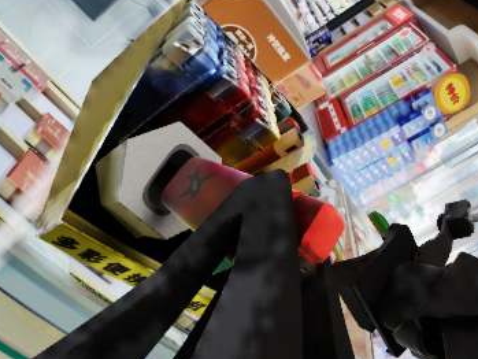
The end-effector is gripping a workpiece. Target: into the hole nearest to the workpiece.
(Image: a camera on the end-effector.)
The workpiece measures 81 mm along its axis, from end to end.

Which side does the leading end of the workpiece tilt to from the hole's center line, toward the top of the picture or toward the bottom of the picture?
up
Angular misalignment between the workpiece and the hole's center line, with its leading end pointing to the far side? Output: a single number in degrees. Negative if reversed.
5.9
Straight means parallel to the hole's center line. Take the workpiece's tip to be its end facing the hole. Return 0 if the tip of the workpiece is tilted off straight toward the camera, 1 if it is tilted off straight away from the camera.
1
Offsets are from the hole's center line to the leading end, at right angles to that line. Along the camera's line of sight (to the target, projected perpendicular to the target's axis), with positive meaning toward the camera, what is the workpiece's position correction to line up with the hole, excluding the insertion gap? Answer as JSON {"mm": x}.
{"mm": 1.5}
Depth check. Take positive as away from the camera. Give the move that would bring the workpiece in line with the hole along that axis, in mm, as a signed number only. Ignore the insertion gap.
-1.5
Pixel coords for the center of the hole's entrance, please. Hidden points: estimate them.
(173, 179)
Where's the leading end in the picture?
(183, 182)
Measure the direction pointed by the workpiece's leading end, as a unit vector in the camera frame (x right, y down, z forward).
[-0.35, -0.14, 0.93]
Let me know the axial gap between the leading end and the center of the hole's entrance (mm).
5.9 mm
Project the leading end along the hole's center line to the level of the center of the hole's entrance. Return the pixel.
(177, 183)
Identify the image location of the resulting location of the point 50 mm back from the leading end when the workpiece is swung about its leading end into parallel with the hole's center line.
(253, 168)
